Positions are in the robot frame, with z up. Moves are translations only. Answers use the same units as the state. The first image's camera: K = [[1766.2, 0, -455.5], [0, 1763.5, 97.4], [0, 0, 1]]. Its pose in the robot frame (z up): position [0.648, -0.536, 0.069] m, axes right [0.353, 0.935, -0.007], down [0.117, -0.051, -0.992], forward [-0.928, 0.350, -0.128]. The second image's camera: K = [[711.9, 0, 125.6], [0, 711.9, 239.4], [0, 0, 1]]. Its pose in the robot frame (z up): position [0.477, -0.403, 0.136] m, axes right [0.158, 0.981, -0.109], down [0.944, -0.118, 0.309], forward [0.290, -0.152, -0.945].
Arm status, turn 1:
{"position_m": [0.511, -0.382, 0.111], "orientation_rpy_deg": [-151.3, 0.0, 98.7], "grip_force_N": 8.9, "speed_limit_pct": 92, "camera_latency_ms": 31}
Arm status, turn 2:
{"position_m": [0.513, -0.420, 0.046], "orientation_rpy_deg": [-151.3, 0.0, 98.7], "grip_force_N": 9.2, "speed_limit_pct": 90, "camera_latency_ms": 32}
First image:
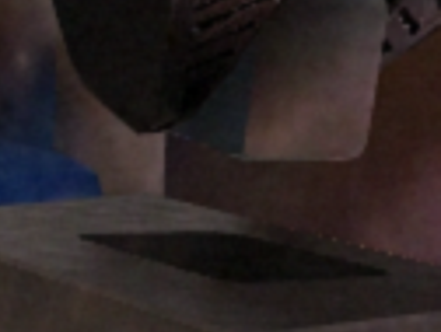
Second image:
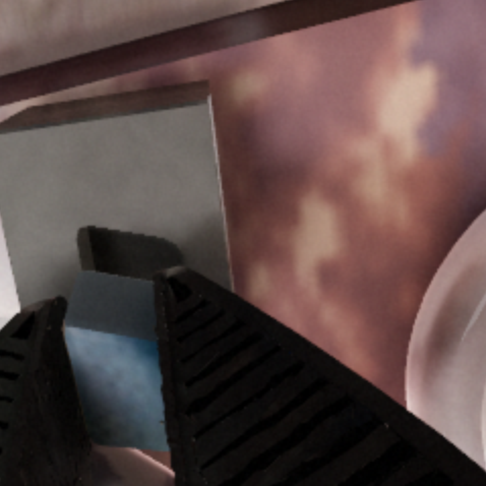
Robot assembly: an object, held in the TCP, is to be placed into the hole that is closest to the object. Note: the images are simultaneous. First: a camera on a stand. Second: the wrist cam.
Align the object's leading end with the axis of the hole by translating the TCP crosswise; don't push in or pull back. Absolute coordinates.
[0.513, -0.420, 0.046]
